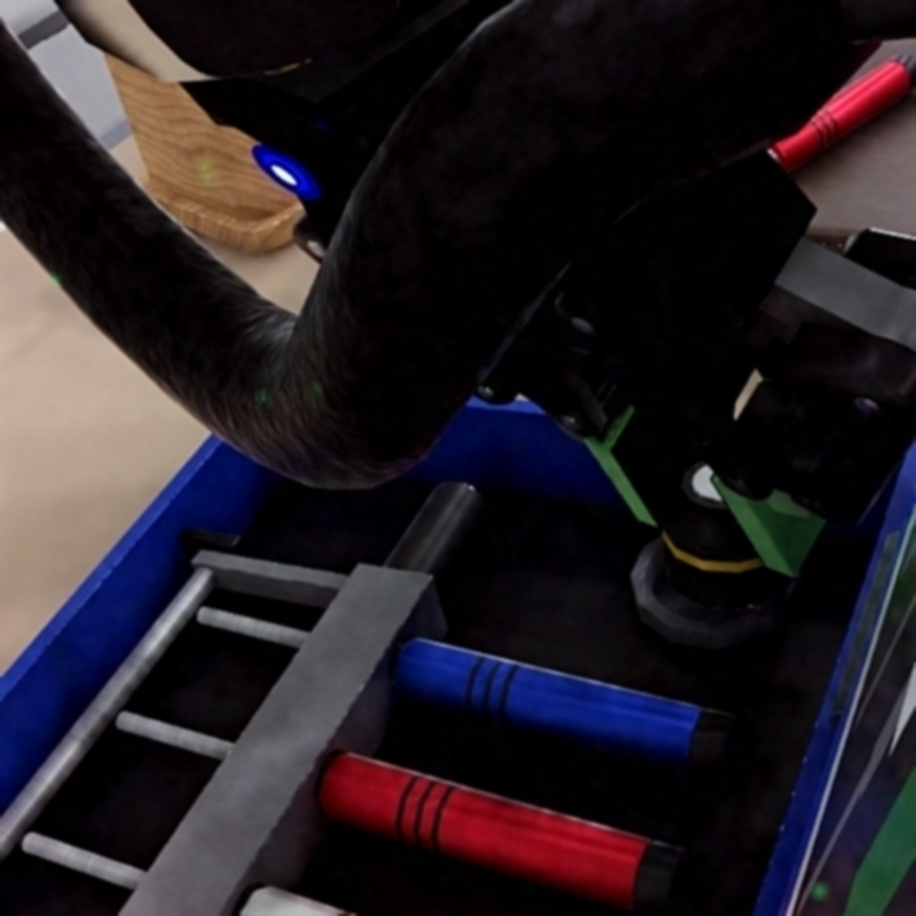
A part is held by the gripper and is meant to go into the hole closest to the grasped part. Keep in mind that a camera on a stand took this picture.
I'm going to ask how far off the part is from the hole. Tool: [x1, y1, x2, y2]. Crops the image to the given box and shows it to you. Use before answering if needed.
[590, 420, 900, 730]
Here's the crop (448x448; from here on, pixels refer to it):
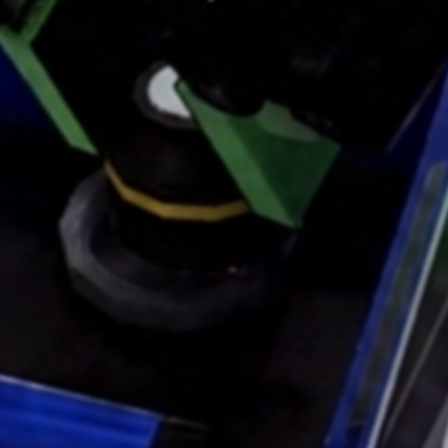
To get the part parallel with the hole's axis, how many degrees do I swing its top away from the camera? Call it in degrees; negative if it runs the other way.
-4
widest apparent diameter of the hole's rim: 198 px
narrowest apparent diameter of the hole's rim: 134 px
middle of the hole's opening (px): (179,219)
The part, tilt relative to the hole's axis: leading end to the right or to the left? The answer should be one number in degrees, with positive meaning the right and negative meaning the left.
-4
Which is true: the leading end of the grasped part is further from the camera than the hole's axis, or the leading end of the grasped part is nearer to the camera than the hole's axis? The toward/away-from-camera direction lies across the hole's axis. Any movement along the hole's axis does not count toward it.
nearer
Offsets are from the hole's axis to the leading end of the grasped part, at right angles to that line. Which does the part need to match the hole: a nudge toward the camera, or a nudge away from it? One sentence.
It needs a nudge away from the camera.
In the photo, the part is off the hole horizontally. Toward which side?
The right side
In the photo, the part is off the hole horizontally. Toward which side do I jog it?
The left side
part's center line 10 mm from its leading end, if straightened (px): (196,170)
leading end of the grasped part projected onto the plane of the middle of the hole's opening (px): (205,242)
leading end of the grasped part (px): (202,218)
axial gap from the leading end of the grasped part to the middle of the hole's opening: 5 mm
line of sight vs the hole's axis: 47 degrees
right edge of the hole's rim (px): (280,208)
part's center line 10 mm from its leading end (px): (200,167)
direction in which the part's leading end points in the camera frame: [0.13, 0.83, 0.55]
